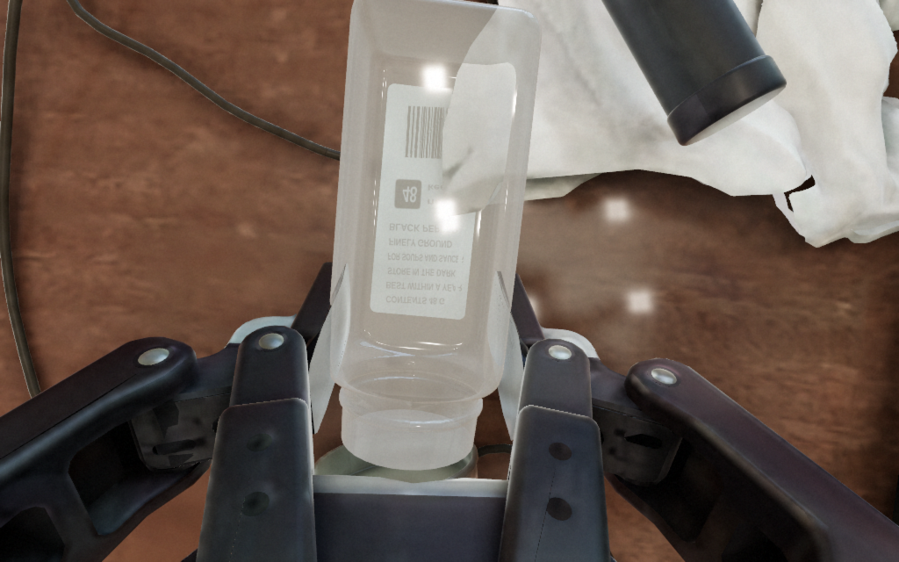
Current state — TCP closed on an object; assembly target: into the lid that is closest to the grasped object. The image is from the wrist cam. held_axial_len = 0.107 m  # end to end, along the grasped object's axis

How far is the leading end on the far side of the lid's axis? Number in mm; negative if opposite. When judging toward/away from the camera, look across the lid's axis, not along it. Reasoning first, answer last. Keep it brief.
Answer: Leading end at (408, 436), lid at (395, 458)
Gap along the axis ≈ 4.8 mm
Pushed straight in, it lands at (409, 453)
Its miss has a component of 2.6 px away from the camera
Scale that way ≈ 1.32 px/mm
Offset = 2.6 / 1.32 = 2.0 mm
Final answer: 2.0

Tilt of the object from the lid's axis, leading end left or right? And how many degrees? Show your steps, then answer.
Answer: Leading end at (408, 436)
50 mm back along its center line: (425, 257)
If it were straight, that would be at (392, 257)
The difference has a component of 31.3 px right
At about 3.69 px/mm, that's 31.3 / 3.69 = 8.5 mm
Its tail end leans asin(8.5 / 50) = 10° that way, so its leading end points left
Final answer: left, 10°

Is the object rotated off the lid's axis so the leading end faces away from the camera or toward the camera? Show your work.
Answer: If it were straight, the object would be seen about 72° from end-on
It's seen about 65° from end-on
Its tail end leans 72 - 65 = 7° toward the camera, so its leading end points away from the camera
Final answer: away

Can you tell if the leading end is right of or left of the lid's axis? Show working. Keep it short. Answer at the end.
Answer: Leading end at (408, 436), lid at (395, 458)
Gap along the axis ≈ 4.8 mm
Pushed straight in, it lands at (409, 453)
Its miss has a component of 14.9 px right
Scale that way ≈ 3.67 px/mm
Offset = 14.9 / 3.67 = 4.1 mm
Final answer: right
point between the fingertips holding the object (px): (420, 294)
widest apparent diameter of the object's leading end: 132 px
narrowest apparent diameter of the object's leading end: 59 px
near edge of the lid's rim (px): (396, 492)
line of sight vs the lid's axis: 70°
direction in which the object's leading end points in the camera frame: [-0.10, 0.99, 0.11]
